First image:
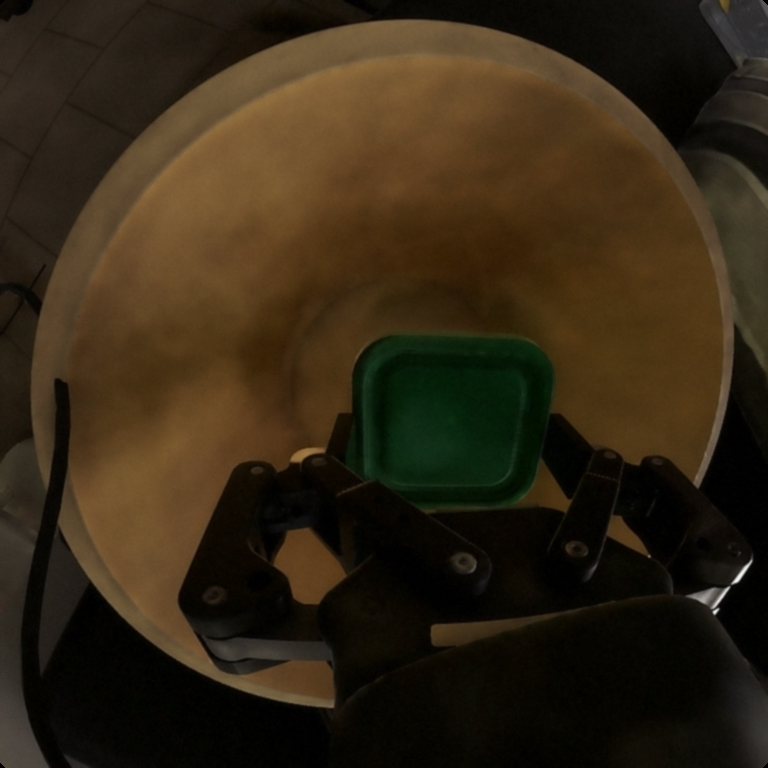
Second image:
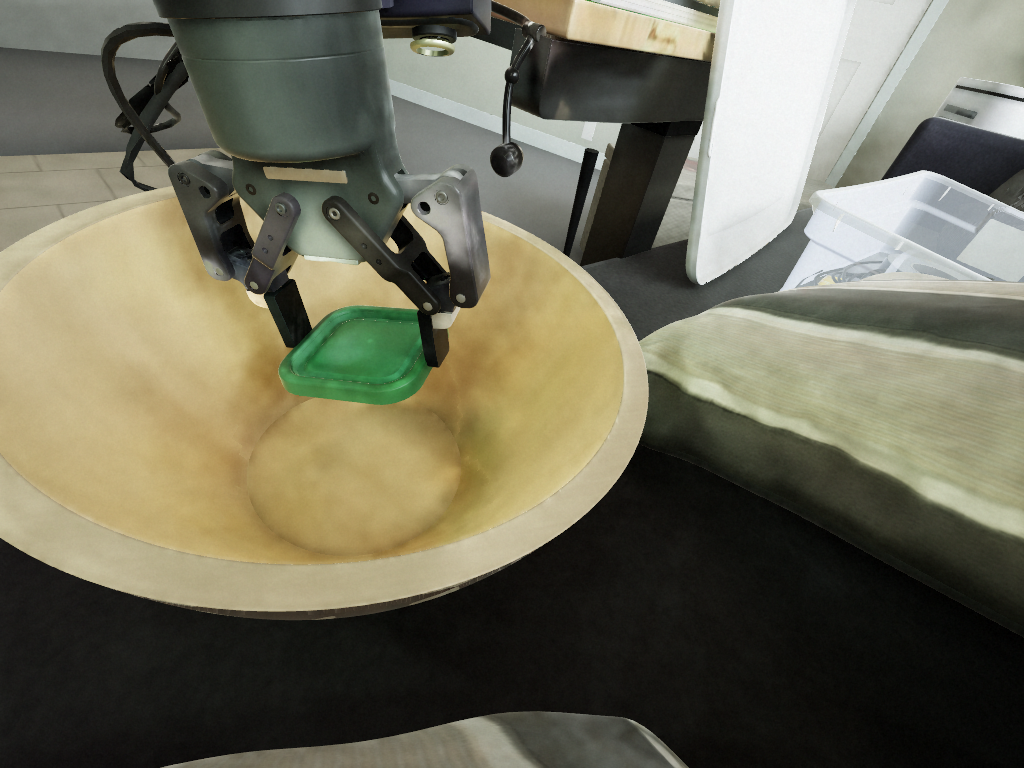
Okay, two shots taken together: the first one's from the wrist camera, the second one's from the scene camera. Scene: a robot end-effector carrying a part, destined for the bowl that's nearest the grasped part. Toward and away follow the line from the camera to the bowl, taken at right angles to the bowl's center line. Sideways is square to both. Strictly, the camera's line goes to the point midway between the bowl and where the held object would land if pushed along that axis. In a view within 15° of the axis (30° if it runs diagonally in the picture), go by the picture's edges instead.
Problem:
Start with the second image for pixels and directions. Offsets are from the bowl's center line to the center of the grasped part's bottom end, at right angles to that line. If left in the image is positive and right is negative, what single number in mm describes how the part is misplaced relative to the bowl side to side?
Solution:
-4 mm
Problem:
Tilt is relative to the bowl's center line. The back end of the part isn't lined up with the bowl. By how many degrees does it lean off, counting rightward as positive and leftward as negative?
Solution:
-12.6°
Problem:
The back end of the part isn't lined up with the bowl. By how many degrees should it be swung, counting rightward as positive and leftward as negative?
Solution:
+12.6°
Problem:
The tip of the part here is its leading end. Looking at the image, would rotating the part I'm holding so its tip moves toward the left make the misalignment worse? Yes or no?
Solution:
No
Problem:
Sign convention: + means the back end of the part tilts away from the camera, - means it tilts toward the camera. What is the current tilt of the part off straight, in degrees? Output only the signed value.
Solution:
+3.5
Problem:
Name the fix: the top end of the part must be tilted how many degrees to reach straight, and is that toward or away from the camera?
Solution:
3.5 degrees toward the camera
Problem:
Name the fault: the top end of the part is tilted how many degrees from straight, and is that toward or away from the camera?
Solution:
3.5 degrees away from the camera
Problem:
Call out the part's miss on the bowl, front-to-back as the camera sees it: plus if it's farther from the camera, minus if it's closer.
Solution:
+13 mm
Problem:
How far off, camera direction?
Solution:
13 mm too far from the camera.
